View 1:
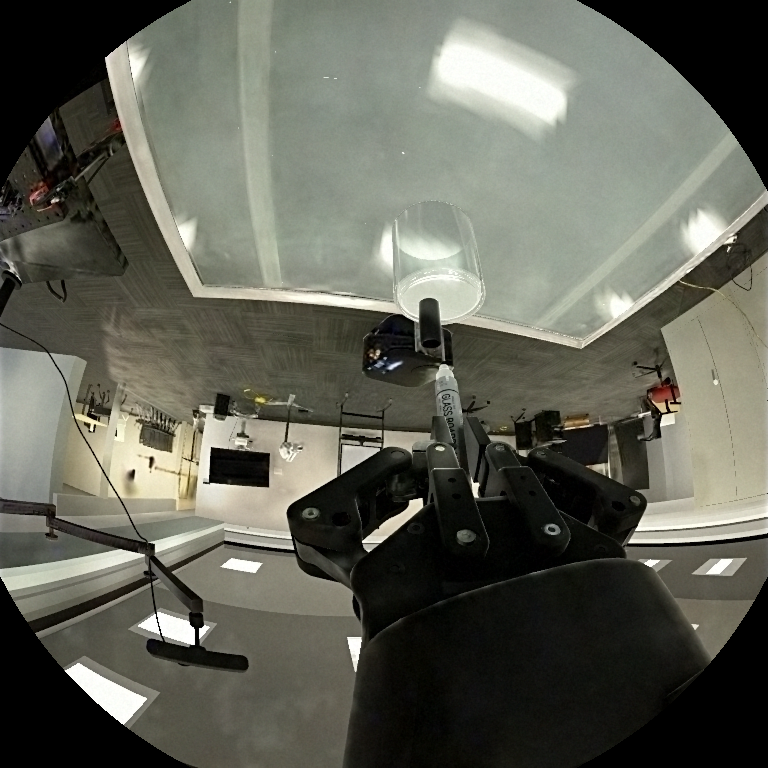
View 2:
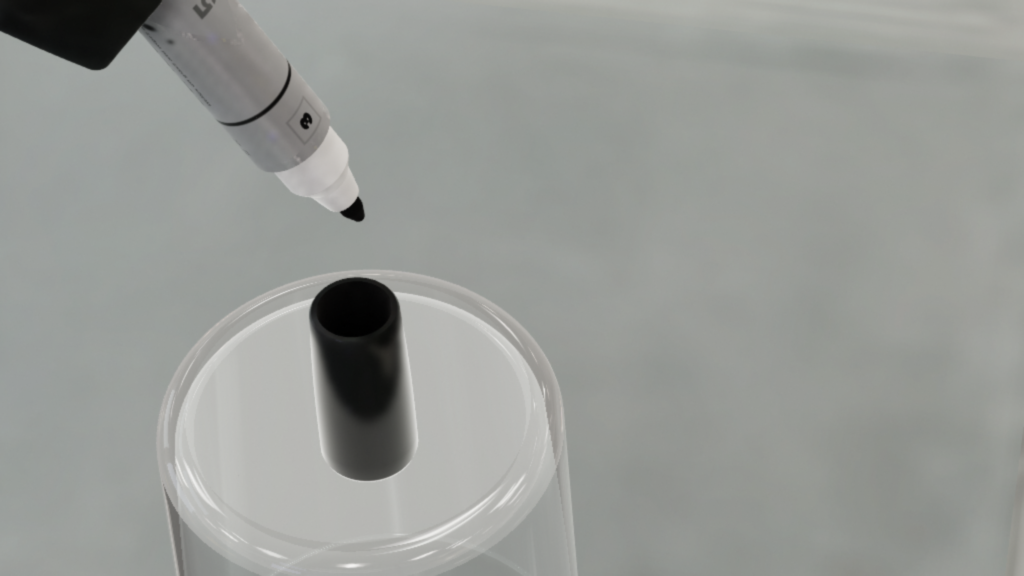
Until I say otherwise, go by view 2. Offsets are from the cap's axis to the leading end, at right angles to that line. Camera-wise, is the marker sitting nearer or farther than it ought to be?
farther
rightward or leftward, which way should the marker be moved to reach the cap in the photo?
leftward
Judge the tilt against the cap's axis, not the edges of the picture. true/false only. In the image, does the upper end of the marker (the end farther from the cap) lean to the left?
true
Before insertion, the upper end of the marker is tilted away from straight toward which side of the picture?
Left
